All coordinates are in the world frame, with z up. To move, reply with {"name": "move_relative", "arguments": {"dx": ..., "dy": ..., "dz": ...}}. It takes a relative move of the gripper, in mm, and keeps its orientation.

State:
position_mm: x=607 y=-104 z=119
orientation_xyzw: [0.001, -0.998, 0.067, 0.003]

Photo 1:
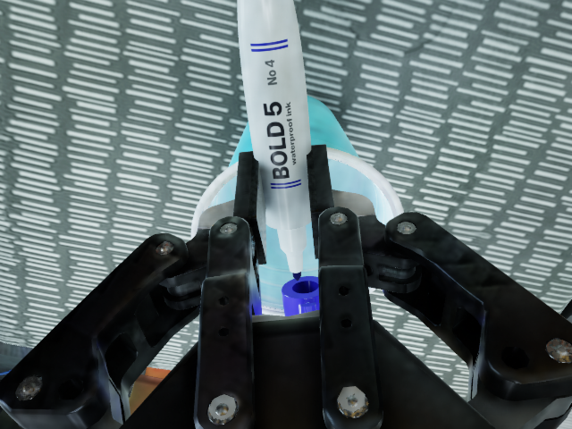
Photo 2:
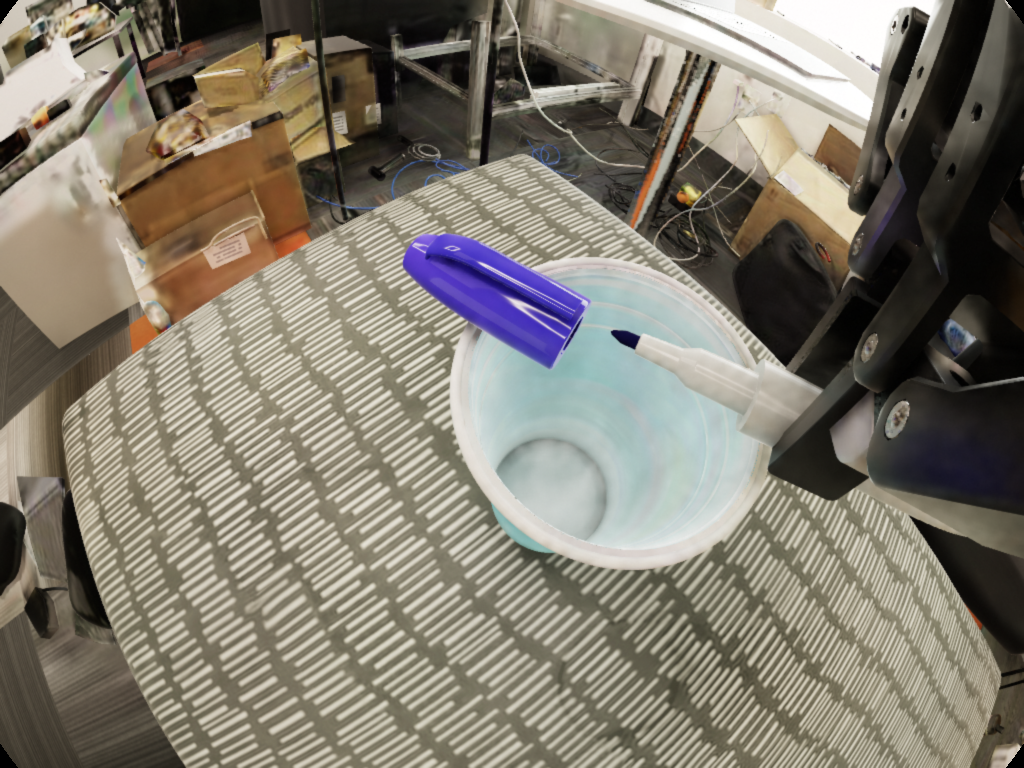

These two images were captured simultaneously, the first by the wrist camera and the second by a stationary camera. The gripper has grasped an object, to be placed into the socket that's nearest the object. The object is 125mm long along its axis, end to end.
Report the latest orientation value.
[0.001, -0.998, 0.067, 0.003]

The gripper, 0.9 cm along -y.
{"name": "move_relative", "arguments": {"dx": 0, "dy": -9, "dz": 0}}
